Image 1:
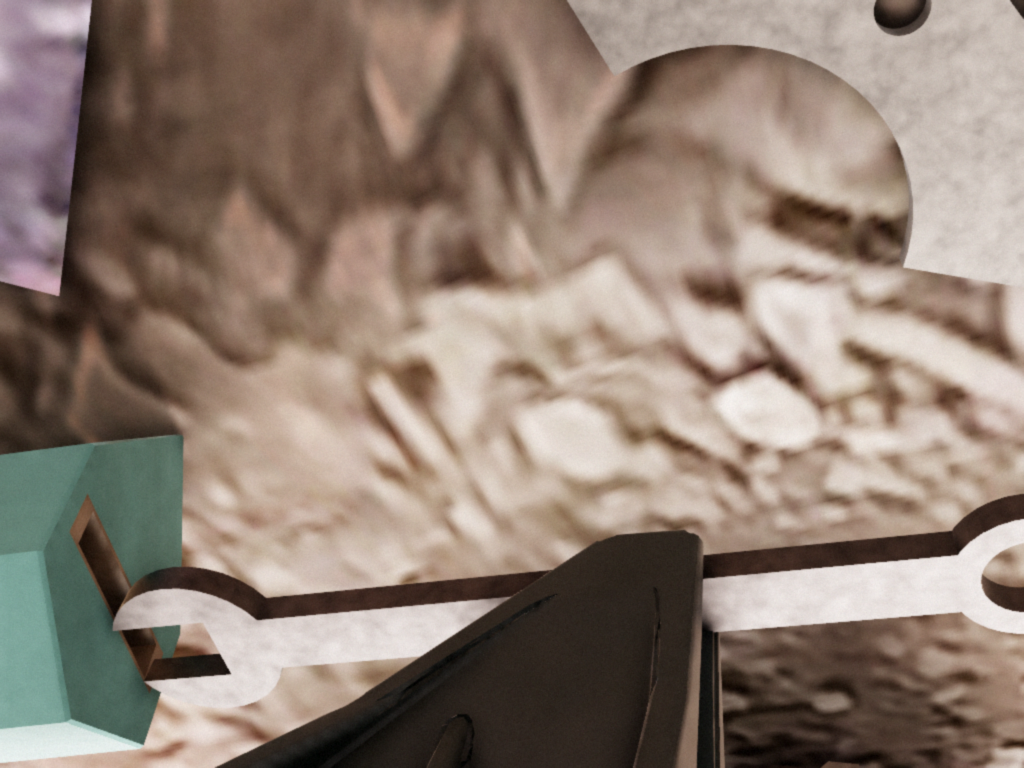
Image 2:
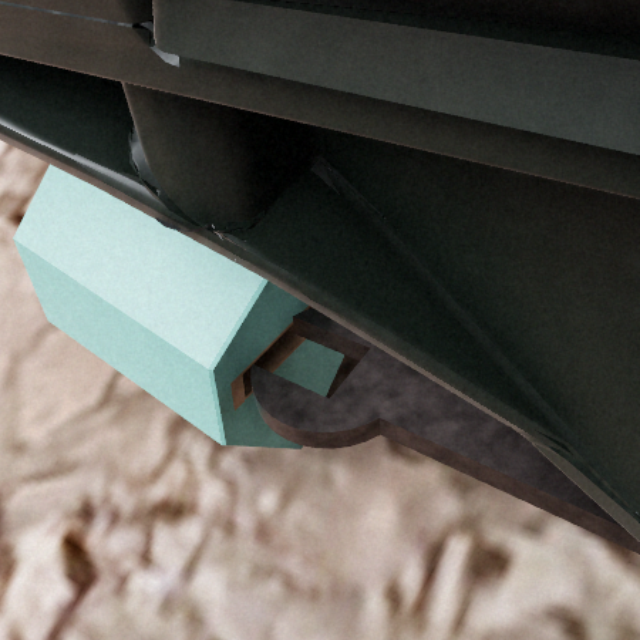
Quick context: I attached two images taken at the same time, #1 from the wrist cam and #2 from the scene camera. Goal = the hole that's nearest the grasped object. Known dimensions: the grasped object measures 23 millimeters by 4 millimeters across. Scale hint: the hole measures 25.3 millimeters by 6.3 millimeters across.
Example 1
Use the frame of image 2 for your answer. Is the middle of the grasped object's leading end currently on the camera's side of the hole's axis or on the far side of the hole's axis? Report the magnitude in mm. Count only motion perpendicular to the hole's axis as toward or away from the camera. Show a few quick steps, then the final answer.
Image 2: leading end at [274, 348], hole at [298, 331]
Image 1: leading end at [134, 645], hole at [119, 596]
Let g be the gap along the axis, d the offset away from image 2's camera, and s the offset downward in image 2
s ≈ 4.0 mm
In image 2 it looks -1.7 mm out along the axis: 0.92 g + 0.4 d - 0.01 s = -1.7
In image 1 it looks 6.7 mm across the axis (down is positive): -0.95 d + 0.33 s = 6.7
Solving: g = 0.7 mm, d = -5.7 mm
So: camera's side, 5.7 mm
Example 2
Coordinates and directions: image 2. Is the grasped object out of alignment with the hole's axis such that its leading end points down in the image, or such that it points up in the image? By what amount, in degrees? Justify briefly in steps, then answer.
Leading end at [274, 348]
30 mm back along its center line: [460, 429]
If it were straight, that would be at [446, 457]
The difference has a component of 30.6 px up in the image
At about 7.88 px/mm, that's 30.6 / 7.88 = 3.9 mm
Its tail end leans asin(3.9 / 30) = 7° that way, so its leading end points down in the image
So: down, 7 deg
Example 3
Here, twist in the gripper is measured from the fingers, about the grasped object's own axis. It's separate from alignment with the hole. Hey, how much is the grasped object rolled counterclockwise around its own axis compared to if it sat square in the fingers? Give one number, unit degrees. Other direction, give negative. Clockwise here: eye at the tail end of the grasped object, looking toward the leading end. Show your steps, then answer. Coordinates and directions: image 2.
Across its leading end, its midline runs from [244, 383] to [302, 314]
Square in the fingers, that would run from [244, 384] to [302, 314]
So it's rolled about 1° clockwise
So: -1
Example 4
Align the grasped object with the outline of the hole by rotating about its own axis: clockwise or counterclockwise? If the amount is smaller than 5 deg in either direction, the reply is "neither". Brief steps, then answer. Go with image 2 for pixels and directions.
Across its leading end, its midline runs from [244, 383] to [302, 314]
Matched to the hole, that would run from [244, 383] to [302, 314]
So it's rolled about 0°
So: neither
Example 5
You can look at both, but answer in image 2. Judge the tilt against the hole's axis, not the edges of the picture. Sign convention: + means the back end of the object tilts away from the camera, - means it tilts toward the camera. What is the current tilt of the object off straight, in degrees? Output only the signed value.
-3
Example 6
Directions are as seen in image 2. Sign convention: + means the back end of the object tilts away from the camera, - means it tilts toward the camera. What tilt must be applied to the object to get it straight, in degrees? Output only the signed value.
+3
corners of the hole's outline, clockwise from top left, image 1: [93, 511], [156, 644], [144, 677], [78, 543]
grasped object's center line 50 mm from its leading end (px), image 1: [485, 613]
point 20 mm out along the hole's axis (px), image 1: [262, 580]
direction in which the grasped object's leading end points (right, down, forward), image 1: [-0.96, 0.13, 0.24]
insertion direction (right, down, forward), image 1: [-0.99, 0.13, 0.10]
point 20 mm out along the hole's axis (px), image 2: [407, 397]
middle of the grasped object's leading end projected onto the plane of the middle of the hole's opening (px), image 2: [270, 346]
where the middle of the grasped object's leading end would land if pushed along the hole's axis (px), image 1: [129, 646]
